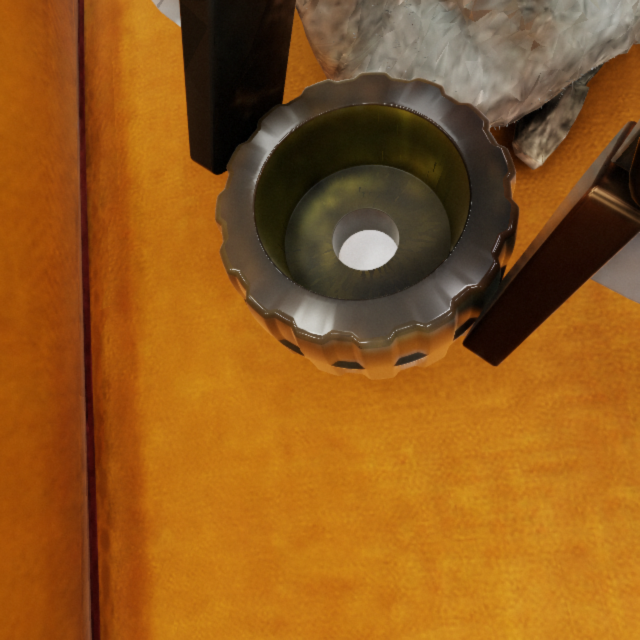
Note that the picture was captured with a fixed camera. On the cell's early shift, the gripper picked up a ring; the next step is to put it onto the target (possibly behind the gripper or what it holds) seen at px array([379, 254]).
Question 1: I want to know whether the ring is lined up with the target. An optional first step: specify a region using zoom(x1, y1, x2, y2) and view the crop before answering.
zoom(200, 10, 590, 400)
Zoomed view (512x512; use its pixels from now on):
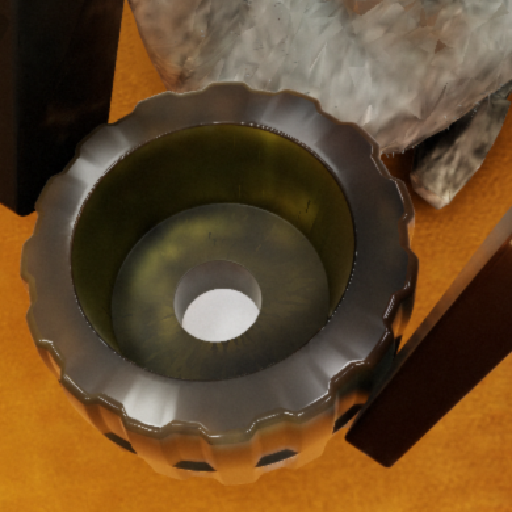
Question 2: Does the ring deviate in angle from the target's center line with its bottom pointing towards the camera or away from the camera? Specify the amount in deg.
2° towards
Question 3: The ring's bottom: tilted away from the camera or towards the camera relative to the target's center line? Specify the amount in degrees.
2° towards
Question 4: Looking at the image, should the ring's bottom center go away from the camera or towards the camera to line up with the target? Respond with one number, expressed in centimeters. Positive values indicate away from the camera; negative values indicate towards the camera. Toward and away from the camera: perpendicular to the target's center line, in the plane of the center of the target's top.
+0.40
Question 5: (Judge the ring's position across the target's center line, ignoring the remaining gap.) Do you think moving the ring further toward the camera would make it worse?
Yes
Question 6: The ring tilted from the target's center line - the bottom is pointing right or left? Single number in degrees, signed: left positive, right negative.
-1
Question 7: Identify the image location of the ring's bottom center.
(221, 327)
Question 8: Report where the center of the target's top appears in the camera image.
(235, 320)
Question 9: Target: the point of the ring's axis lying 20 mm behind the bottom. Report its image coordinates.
(213, 280)
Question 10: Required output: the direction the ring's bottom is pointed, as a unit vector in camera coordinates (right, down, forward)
[0.17, 0.25, 0.95]
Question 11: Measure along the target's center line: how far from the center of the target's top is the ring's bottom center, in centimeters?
0.85 cm
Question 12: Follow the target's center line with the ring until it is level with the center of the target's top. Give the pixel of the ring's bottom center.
(223, 340)
